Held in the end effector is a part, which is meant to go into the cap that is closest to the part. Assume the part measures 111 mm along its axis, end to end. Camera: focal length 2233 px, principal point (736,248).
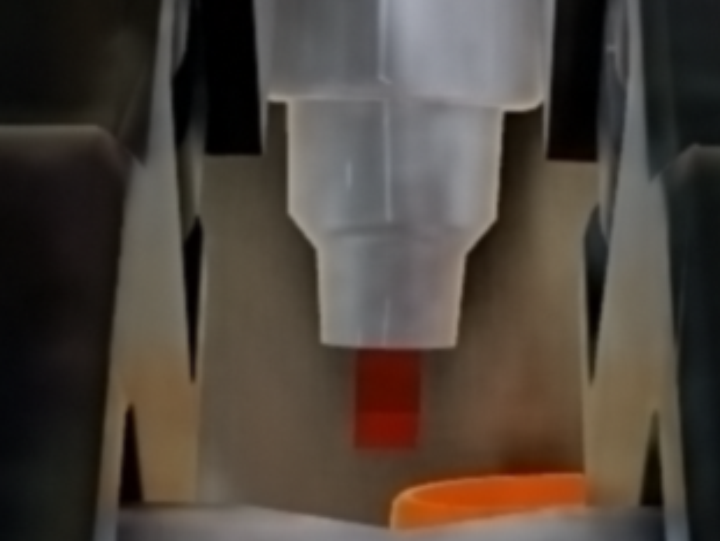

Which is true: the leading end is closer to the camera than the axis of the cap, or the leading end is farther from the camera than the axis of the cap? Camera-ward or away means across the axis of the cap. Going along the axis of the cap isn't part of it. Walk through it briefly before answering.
Leading end at (385,451), cap at (530,491)
Gap along the axis ≈ 2.3 mm
Pushed straight in, it lands at (385,492)
Its miss has a component of 3.6 px farther from the camera
Scale that way ≈ 2.35 px/mm
Offset = 3.6 / 2.35 = 1.5 mm
So: farther
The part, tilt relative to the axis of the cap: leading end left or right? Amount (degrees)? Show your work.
Leading end at (385,451)
20 mm back along its center line: (396,87)
If it were straight, that would be at (377,87)
The difference has a component of 19.4 px right
At about 18.46 px/mm, that's 19.4 / 18.46 = 1.1 mm
Its back end leans asin(1.1 / 20) = 3° that way, so its leading end points left
So: left, 3 degrees
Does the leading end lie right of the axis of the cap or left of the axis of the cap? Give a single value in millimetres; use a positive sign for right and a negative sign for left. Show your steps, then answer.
Leading end at (385,451), cap at (530,491)
Gap along the axis ≈ 2.3 mm
Pushed straight in, it lands at (385,492)
Its miss has a component of 144.5 px left
Scale that way ≈ 18.36 px/mm
Offset = 144.5 / 18.36 = 7.9 mm
So: -7.9
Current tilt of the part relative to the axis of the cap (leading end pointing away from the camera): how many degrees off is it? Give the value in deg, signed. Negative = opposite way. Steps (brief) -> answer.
Leading end at (385,451)
20 mm back along its center line: (396,87)
If it were straight, that would be at (377,87)
The difference has a component of 0.2 px closer to the camera
At about 1.07 px/mm, that's 0.2 / 1.07 = 0.2 mm
Its back end leans asin(0.2 / 20) = 1° that way, so its leading end points farther from the camera
So: 1
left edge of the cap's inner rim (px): (411,495)
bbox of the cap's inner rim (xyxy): [413, 476, 648, 507]
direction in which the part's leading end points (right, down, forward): [-0.04, 1.00, 0.02]
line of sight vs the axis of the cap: 83 degrees
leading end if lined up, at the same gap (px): (529,449)
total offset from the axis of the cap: 8.0 mm
